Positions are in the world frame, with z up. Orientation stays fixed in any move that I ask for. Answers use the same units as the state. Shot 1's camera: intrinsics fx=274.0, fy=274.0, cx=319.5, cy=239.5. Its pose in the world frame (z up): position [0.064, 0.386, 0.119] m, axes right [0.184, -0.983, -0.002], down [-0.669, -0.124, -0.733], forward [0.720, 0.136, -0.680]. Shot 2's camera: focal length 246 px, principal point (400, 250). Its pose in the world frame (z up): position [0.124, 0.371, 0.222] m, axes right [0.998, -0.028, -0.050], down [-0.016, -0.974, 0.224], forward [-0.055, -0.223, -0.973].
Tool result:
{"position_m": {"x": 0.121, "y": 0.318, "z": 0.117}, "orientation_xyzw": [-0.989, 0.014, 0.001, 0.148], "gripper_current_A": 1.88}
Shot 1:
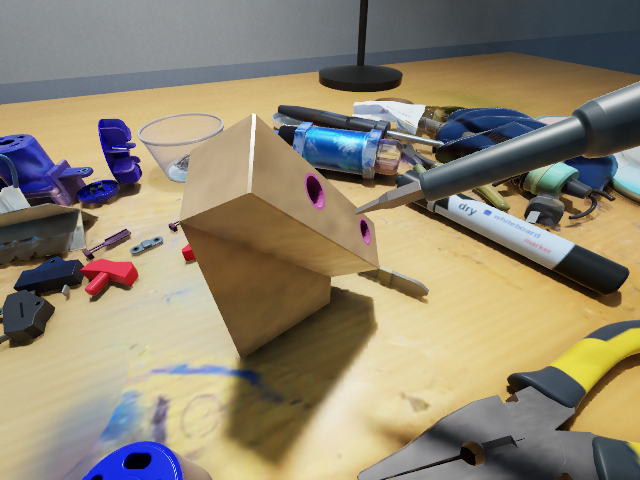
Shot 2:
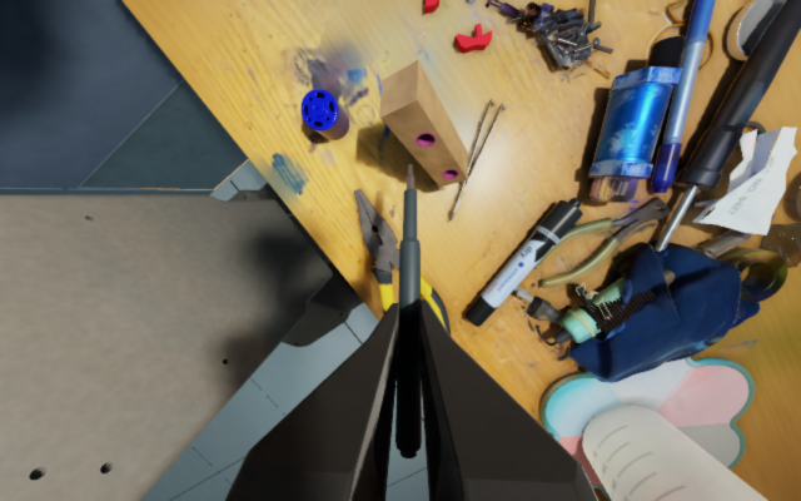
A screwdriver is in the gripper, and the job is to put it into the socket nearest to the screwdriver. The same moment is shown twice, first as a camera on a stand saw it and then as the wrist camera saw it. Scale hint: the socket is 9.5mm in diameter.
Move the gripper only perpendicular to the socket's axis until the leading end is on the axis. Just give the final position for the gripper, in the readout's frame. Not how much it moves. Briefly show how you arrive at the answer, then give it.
Now at {"x": 0.121, "y": 0.318, "z": 0.117}
Move by {"x": 0.008, "y": 0.002, "z": 0.005}
x: 0.121 + 0.008 = 0.129
y: 0.318 + 0.002 = 0.320
z: 0.117 + 0.005 = 0.122
Answer: {"x": 0.129, "y": 0.320, "z": 0.122}
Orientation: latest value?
[-0.989, 0.014, 0.001, 0.148]
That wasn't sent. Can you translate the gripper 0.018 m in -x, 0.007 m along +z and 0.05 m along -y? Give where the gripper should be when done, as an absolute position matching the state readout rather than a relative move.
{"x": 0.103, "y": 0.268, "z": 0.124}
